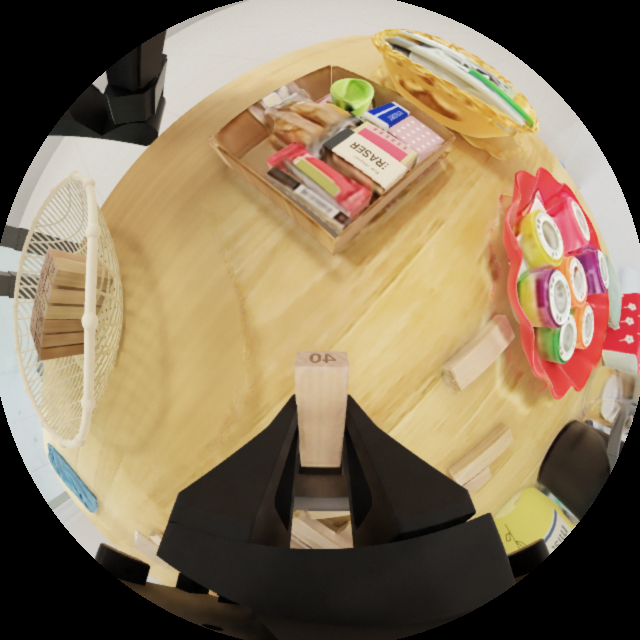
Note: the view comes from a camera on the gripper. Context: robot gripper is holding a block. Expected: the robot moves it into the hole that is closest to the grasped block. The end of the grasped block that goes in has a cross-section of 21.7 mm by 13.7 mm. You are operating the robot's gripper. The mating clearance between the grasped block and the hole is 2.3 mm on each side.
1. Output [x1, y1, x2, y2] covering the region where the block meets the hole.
[240, 370, 400, 530]
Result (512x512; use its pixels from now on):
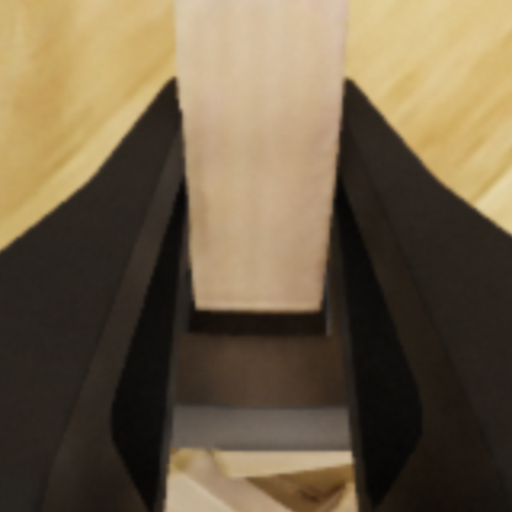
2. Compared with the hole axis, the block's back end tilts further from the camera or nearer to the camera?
further
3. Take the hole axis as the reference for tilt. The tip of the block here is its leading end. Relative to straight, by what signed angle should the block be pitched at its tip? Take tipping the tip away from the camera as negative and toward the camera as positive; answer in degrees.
-6.5°
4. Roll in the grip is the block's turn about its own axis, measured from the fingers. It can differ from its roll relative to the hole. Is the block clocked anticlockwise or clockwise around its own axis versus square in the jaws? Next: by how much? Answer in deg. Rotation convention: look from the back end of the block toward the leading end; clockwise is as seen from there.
clockwise, 1.2°
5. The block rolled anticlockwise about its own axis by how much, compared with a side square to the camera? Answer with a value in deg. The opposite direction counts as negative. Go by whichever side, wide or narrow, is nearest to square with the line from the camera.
-0.3
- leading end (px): (258, 283)
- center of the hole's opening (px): (257, 293)
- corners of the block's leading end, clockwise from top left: (200, 254), (317, 255), (320, 312), (195, 310)
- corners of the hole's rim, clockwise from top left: (189, 251), (328, 254), (332, 336), (181, 333)
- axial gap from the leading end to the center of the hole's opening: 4 mm
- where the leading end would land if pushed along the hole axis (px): (258, 293)
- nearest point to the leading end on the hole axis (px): (257, 283)
